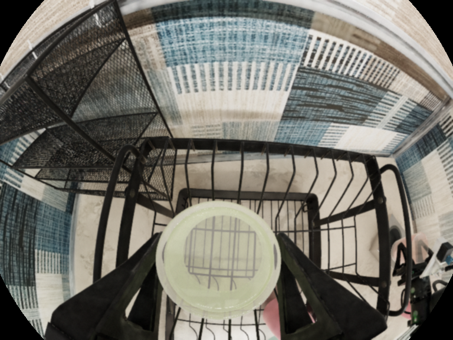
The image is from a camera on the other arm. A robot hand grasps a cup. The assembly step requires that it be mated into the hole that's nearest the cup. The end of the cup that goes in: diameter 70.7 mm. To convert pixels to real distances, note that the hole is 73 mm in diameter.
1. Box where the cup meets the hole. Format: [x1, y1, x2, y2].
[353, 210, 453, 310]
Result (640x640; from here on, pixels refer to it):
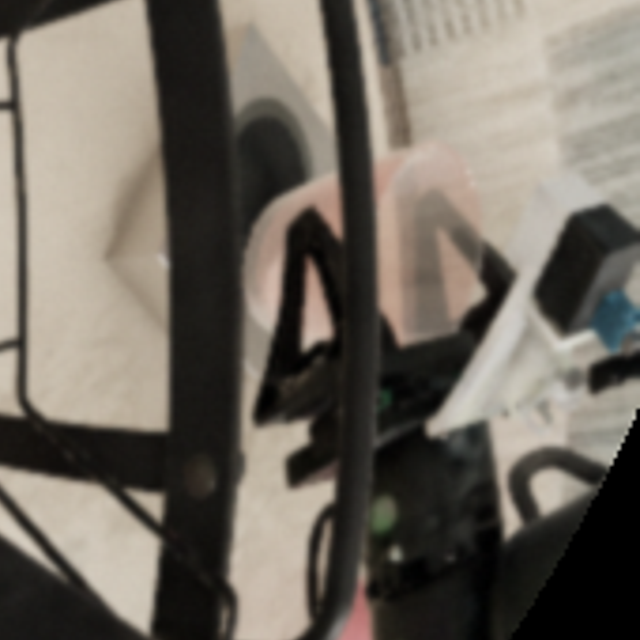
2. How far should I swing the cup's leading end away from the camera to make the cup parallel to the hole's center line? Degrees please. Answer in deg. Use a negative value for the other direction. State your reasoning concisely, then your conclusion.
If it were straight, the cup would be seen about 55° from end-on
It's seen about 44° from end-on
Its rear end leans 55 - 44 = 11° closer to the camera, so its leading end points farther from the camera
So: -11
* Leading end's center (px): x=287, y=261
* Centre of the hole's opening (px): x=266, y=195
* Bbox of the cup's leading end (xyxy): [241, 192, 330, 331]
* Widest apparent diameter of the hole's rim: 161 px
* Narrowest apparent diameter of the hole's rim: 83 px
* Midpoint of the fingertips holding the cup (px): x=367, y=210
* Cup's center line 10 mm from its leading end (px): x=301, y=261
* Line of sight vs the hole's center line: 54°
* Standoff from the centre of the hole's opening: 16.1 mm
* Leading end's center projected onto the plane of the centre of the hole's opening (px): x=261, y=264
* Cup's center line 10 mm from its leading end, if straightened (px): x=304, y=259
